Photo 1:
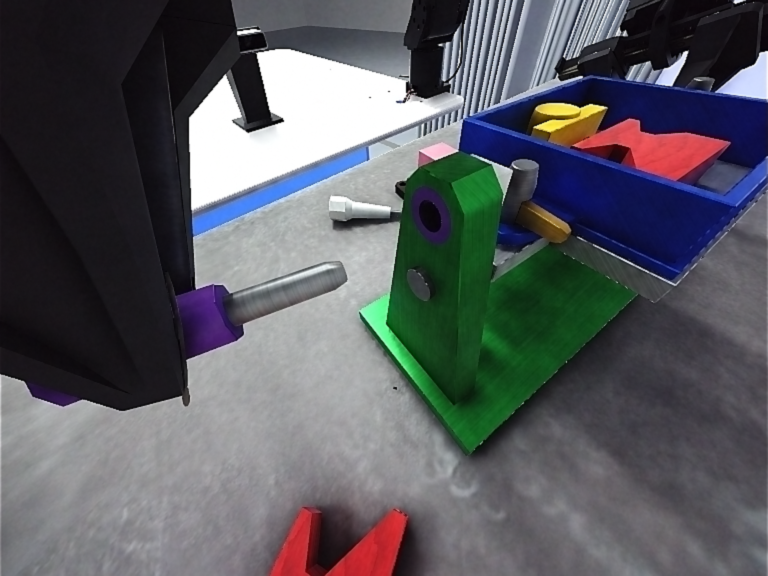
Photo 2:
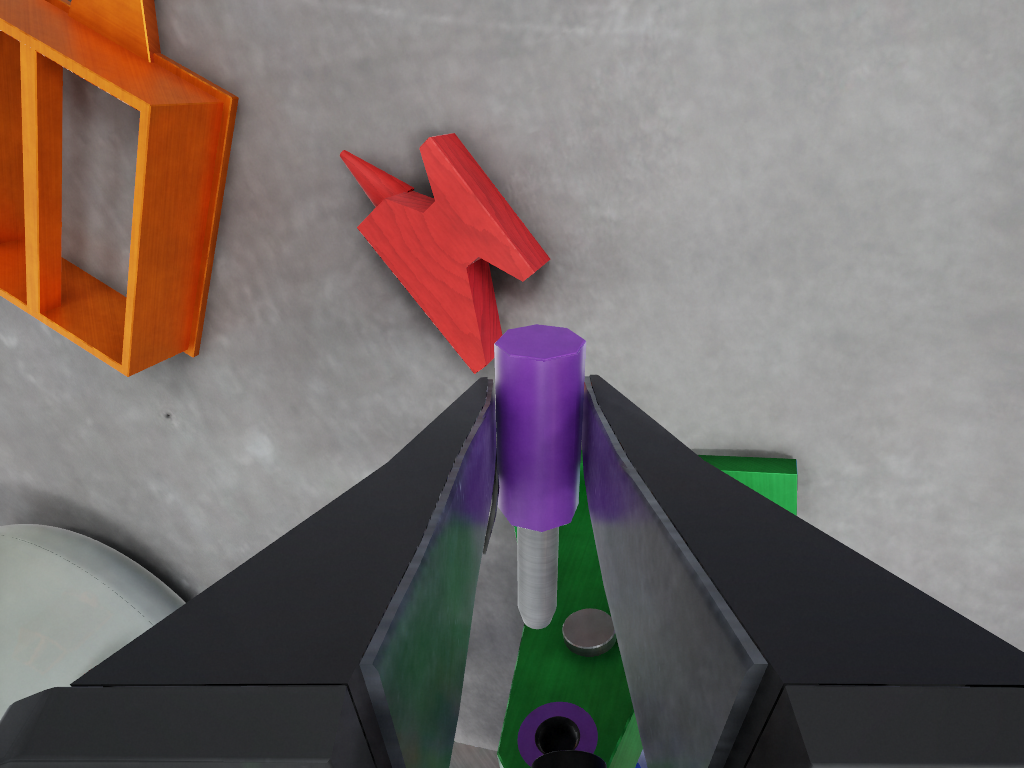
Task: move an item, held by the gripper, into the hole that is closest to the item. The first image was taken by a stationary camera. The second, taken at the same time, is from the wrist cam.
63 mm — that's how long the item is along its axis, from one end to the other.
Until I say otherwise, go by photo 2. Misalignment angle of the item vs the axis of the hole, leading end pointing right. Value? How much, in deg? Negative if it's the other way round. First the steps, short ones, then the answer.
Leading end at [537, 618]
50 mm back along its center line: [539, 409]
If it were straight, that would be at [494, 402]
The difference has a component of 41.9 px right
At about 5.66 px/mm, that's 41.9 / 5.66 = 7.4 mm
Its tail end leans asin(7.4 / 50) = 9° that way, so its leading end points left
Final answer: -9

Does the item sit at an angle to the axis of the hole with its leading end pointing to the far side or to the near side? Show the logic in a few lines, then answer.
If it were straight, the item would be seen about 48° from end-on
It's seen about 43° from end-on
Its tail end leans 48 - 43 = 5° to the near side, so its leading end points to the far side
Final answer: far side

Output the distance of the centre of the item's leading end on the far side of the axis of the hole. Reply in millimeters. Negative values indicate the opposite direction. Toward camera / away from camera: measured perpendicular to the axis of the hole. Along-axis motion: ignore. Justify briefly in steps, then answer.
Photo 2: leading end at [537, 618], hole at [557, 736]
Photo 1: leading end at [344, 271], hole at [430, 216]
Let g be the gap along the axis, d the offset away from photo 2's camera, and s the offset to the right in photo 2
s ≈ 0.6 mm
In photo 2 it looks 21.8 mm out along the axis: 0.63 g + 0.77 d = 21.8
In photo 1 it looks 2.4 mm across the axis (down is positive): 0.95 d - 0.31 s = 2.4
Solving: g = 31.3 mm, d = 2.7 mm
Final answer: 2.7
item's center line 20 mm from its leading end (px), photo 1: [268, 297]
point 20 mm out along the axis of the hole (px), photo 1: [375, 244]
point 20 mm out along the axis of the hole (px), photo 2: [544, 669]
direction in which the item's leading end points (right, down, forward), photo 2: [0.01, 0.89, 0.45]
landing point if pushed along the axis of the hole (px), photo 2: [558, 725]
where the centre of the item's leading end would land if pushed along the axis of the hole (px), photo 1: [430, 224]

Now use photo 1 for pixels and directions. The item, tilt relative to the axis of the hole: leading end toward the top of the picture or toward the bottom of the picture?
down
